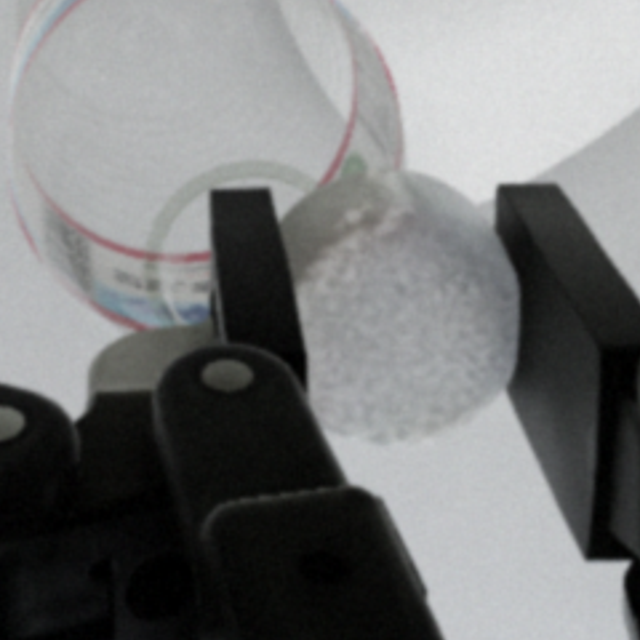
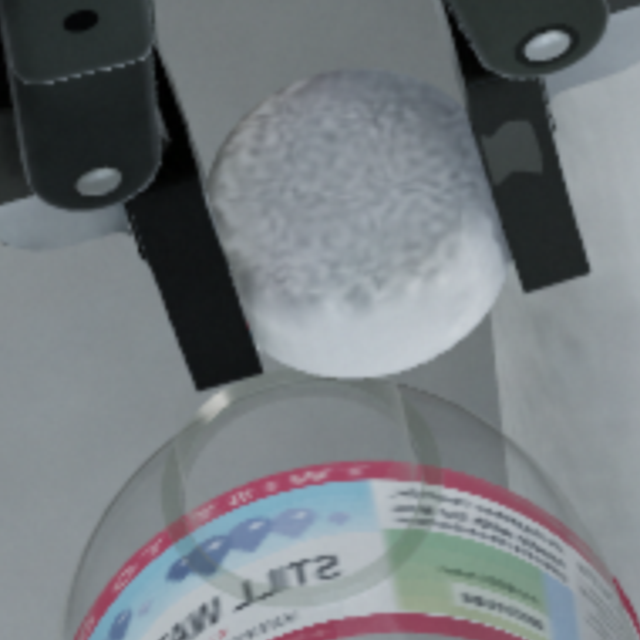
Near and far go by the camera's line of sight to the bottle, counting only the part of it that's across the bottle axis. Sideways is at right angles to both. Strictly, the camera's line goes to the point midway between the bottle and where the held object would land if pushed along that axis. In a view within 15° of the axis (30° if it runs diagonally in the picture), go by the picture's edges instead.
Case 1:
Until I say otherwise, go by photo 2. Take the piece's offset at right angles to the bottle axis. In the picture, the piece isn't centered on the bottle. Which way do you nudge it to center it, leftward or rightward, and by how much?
Leftward, 10 mm
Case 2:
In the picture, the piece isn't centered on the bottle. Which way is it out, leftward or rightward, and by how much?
Rightward, 10 mm
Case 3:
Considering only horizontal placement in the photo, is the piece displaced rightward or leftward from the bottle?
It's displaced rightward.
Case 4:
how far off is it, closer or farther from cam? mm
farther, 8 mm
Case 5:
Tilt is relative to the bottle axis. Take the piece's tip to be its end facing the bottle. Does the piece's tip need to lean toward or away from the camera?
It needs to lean toward the camera.
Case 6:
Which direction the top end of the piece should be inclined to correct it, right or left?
It should be inclined to the right.
